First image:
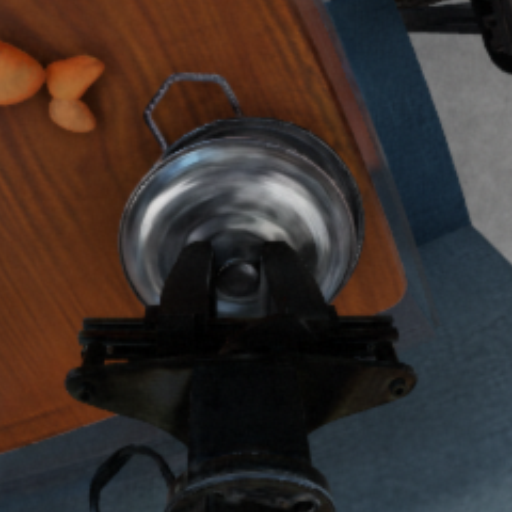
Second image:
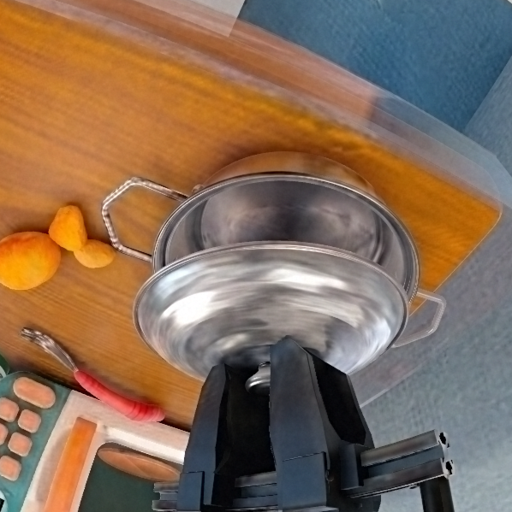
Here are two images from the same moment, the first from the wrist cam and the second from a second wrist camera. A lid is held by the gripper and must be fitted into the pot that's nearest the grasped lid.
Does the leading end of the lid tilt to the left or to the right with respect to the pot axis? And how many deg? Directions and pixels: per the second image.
left, 6°
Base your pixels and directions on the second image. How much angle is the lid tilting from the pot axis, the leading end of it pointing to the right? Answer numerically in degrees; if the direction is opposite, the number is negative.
-6
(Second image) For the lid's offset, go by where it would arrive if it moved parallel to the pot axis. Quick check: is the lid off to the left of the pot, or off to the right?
It's off to the left.
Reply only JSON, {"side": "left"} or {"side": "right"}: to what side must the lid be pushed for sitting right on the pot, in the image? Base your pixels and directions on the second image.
{"side": "right"}
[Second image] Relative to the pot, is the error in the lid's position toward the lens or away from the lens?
Away from the lens
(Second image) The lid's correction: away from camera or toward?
Toward the camera.
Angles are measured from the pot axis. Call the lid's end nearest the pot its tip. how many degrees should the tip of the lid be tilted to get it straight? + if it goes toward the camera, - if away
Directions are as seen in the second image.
-6°
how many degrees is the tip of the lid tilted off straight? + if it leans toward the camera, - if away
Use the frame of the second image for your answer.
+6°
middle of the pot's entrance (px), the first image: (250, 233)
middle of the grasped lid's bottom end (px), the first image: (239, 248)
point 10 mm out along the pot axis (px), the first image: (251, 241)
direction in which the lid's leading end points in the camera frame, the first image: [0.03, -0.55, 0.84]
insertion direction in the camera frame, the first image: [0.03, -0.42, 0.91]
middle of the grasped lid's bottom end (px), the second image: (272, 328)
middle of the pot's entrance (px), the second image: (284, 291)
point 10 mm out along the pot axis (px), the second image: (282, 311)
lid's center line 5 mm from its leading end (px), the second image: (272, 341)
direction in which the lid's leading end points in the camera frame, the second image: [0.00, -0.62, 0.78]
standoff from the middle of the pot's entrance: 15 mm
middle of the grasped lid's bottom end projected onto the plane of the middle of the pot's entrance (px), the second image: (275, 298)
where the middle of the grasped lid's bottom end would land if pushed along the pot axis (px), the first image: (238, 235)
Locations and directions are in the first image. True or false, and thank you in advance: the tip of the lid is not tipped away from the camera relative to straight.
True
